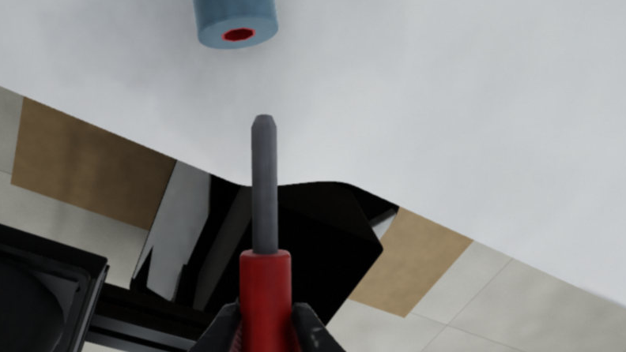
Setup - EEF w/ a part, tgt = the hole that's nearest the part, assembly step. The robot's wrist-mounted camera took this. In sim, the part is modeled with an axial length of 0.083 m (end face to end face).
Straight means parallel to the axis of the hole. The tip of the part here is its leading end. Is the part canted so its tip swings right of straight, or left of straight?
Right

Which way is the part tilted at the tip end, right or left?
Right

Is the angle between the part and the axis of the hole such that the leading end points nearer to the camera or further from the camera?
Further

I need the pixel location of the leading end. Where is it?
(264, 115)

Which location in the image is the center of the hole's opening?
(238, 34)

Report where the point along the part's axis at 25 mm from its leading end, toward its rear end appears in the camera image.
(264, 194)

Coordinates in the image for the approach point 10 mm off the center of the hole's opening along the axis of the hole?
(243, 68)

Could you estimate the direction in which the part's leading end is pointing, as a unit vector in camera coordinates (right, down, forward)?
[-0.01, -1.00, -0.03]

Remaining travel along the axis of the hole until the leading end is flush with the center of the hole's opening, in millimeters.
25.4 mm

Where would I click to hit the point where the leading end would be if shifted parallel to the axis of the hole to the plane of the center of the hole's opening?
(252, 32)
